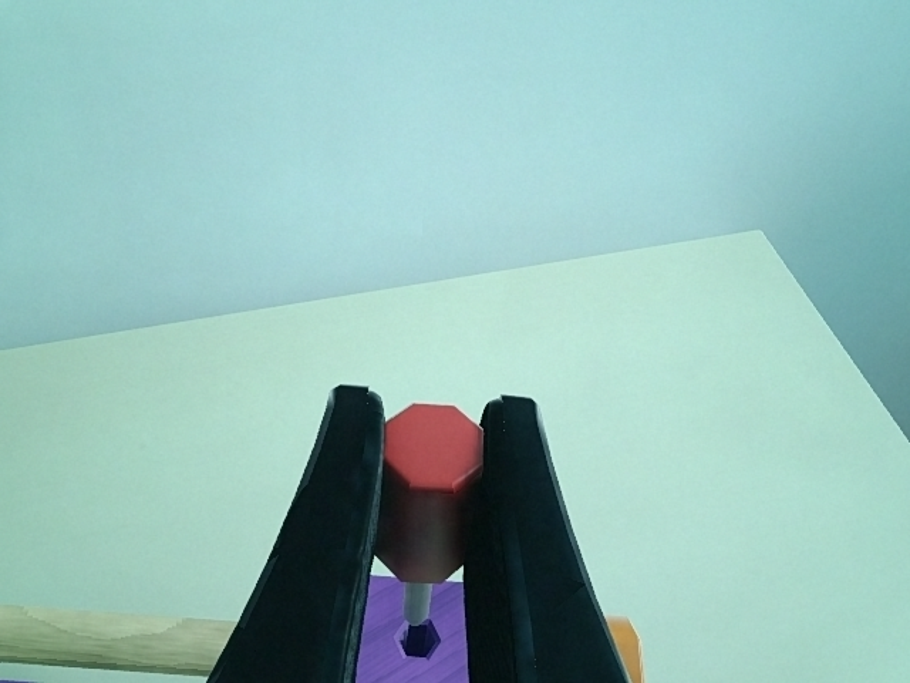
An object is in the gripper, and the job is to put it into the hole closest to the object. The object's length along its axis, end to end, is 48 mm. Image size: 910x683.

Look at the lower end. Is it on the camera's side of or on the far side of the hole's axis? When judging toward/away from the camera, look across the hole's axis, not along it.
camera's side
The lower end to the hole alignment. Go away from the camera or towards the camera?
away
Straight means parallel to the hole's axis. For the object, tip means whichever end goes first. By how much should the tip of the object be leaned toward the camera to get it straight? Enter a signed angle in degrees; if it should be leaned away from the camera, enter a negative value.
-4°
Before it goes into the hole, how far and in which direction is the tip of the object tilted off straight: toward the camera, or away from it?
4° toward the camera
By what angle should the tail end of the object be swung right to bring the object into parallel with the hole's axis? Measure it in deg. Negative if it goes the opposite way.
1
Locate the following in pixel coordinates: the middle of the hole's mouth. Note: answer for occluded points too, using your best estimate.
[417, 638]
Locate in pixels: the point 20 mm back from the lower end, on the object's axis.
[421, 557]
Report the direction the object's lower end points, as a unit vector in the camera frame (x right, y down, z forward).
[-0.08, 0.67, 0.73]
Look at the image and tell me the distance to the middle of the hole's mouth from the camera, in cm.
16.0 cm
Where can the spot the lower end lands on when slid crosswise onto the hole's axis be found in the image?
[421, 610]
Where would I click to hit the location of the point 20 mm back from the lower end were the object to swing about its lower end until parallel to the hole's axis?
[422, 566]
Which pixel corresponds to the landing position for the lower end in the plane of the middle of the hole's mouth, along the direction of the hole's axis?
[410, 648]
